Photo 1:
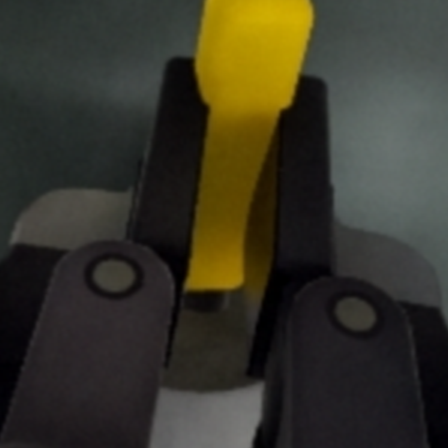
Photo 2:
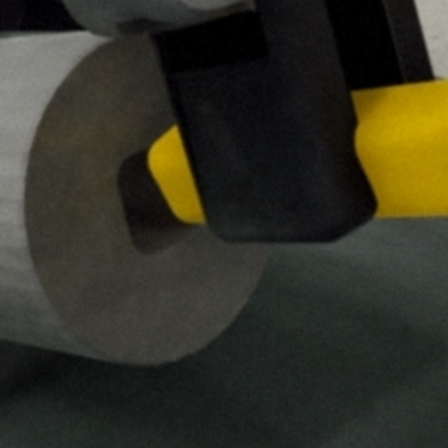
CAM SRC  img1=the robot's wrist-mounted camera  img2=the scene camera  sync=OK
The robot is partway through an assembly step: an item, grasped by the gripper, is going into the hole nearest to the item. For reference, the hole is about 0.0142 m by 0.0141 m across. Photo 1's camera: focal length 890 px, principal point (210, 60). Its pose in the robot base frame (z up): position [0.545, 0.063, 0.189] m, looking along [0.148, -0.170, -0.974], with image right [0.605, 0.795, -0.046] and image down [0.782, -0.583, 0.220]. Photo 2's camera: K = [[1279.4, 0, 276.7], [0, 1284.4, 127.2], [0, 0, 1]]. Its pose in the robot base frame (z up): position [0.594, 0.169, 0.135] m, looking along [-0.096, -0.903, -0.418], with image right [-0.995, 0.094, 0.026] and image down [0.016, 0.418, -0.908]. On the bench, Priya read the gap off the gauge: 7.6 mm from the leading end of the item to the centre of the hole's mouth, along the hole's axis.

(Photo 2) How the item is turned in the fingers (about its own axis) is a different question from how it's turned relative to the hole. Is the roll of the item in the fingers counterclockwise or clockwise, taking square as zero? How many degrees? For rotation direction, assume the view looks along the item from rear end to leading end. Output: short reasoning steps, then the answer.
Across its leading end, its midline runs from (162, 131) to (201, 203)
Square in the fingers, that would run from (169, 126) to (194, 208)
So it's rolled about 14° counterclockwise
Answer: 14° counterclockwise
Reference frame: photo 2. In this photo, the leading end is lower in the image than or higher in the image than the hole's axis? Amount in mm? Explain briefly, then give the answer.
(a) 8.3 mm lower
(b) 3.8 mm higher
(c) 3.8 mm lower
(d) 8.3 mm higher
Leading end at (182, 167), hole at (163, 195)
Gap along the axis ≈ 7.6 mm
Pushed straight in, it lands at (144, 166)
Its miss has a component of 28.4 px up in the image
Scale that way ≈ 7.4 px/mm
Offset = 28.4 / 7.4 = 3.8 mm
Answer: b
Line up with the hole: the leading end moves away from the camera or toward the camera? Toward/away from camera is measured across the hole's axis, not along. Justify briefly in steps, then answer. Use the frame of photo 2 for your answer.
Photo 2: leading end at (182, 167), hole at (163, 195)
Photo 1: leading end at (203, 266), hole at (188, 277)
Let g be the gap along the axis, d the offset away from photo 2's camera, and s the offset downward in photo 2
s ≈ -3.8 mm
In photo 2 it looks 2.3 mm out along the axis: 0.65 g + 0.76 d + 0.01 s = 2.3
In photo 1 it looks 1.9 mm across the axis (right is positive): -0.94 d + 0.34 s = 1.9
Solving: g = 7.6 mm, d = -3.4 mm
Answer: Away
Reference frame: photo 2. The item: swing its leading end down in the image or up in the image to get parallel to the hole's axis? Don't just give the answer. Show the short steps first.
Leading end at (182, 167)
30 mm back along its center line: (351, 154)
If it were straight, that would be at (356, 173)
The difference has a component of 19.1 px up in the image
At about 8.8 px/mm, that's 19.1 / 8.8 = 2.2 mm
Its rear end leans asin(2.2 / 30) = 4° that way, so its leading end points down in the image
Answer: Up
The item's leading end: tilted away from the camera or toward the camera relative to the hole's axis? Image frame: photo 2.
Away
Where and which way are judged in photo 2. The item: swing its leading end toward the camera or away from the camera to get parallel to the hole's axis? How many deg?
2° toward
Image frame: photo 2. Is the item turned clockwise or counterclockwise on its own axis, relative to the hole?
Counterclockwise
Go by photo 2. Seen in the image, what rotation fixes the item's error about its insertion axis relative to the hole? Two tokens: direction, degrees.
clockwise 14
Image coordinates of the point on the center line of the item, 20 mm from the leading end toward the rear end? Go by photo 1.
(223, 174)
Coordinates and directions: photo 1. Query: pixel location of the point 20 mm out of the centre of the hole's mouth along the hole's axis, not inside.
(206, 184)
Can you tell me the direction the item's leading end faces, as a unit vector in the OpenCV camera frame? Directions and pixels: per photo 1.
[-0.15, 0.80, 0.58]
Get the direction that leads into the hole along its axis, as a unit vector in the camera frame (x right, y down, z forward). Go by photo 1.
[-0.15, 0.84, 0.52]
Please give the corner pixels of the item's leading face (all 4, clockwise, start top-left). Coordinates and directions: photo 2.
(134, 155), (189, 108), (227, 179), (174, 228)
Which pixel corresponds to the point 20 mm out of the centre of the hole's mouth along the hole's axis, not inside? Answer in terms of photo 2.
(266, 201)
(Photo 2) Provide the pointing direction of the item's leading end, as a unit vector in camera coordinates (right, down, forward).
[-0.69, 0.07, 0.72]
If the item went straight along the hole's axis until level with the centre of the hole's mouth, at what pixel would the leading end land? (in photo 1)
(196, 301)
